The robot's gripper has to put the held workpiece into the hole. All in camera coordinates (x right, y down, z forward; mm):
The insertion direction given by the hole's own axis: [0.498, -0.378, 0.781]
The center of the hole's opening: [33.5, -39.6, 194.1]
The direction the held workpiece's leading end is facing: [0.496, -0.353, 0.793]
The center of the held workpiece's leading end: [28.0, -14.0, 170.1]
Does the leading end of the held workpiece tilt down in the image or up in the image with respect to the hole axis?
Down
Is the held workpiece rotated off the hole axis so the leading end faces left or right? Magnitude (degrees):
0°
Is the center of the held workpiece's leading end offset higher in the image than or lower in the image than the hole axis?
Lower
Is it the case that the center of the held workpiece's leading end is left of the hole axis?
No
